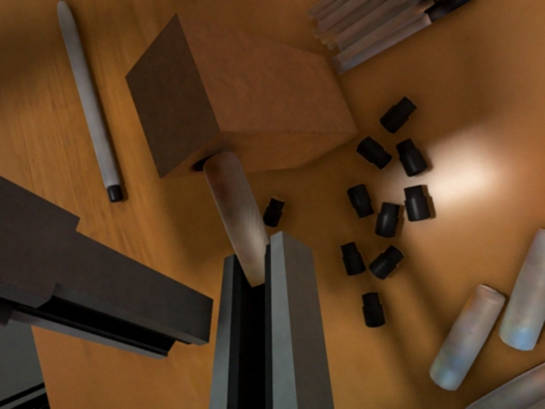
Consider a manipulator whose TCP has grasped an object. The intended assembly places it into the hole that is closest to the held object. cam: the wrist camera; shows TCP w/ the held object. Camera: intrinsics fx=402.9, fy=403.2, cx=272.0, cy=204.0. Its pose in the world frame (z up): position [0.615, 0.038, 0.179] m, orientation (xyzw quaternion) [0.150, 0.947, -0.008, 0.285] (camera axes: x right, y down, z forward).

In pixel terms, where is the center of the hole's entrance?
[210, 162]
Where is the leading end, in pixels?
[218, 158]
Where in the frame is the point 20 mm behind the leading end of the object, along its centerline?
[243, 221]
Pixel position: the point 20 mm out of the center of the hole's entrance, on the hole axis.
[233, 224]
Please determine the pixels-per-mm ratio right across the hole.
3.3
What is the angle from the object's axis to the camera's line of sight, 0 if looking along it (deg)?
73
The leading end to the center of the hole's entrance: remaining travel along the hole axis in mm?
1.0 mm
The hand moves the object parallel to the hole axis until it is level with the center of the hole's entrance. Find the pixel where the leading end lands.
[217, 154]
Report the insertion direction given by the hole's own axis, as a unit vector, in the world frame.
[0.10, -1.00, 0.00]
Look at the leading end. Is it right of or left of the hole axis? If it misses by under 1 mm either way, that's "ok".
Right
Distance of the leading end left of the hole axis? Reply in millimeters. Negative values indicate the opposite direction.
-2.6
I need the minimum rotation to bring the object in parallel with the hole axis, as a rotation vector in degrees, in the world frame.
[1, 0, 0]
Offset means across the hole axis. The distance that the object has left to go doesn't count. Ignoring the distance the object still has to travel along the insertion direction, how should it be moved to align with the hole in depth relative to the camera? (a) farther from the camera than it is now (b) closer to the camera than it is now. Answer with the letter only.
a
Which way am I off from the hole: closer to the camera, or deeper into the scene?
Closer to the camera.
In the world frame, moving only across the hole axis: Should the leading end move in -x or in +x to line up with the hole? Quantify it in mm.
5.1 mm +x
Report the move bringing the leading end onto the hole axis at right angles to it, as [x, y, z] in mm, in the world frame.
[5.1, 0.5, -2.4]
